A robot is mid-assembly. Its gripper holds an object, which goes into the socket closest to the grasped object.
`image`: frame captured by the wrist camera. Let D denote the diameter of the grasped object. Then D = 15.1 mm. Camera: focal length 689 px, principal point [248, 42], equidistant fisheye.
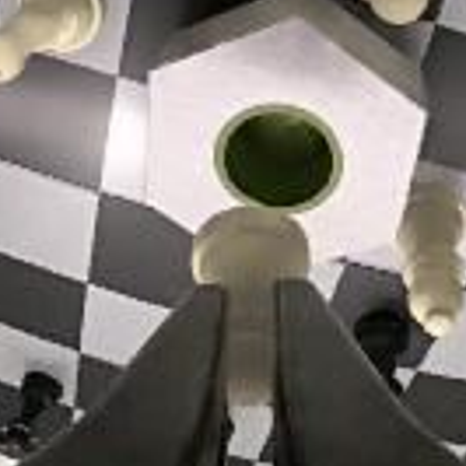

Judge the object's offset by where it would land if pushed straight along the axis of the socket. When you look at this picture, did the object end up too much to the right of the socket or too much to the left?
left

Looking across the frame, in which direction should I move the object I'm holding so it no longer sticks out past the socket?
To the right.

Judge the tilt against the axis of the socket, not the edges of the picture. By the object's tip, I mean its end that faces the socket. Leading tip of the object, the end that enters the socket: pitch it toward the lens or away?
Away

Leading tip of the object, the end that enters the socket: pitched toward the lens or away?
Toward the lens

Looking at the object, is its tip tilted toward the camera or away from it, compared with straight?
toward

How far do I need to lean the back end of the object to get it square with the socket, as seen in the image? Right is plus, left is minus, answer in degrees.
-9°

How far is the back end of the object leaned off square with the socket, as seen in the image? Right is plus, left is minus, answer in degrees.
9°

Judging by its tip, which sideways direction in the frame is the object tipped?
Left

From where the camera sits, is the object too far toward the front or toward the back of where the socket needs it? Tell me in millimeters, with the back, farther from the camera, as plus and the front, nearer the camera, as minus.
-4 mm

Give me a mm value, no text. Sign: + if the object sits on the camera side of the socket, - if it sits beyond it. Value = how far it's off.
4

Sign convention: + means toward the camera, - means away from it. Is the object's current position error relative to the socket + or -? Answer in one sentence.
The error is +.
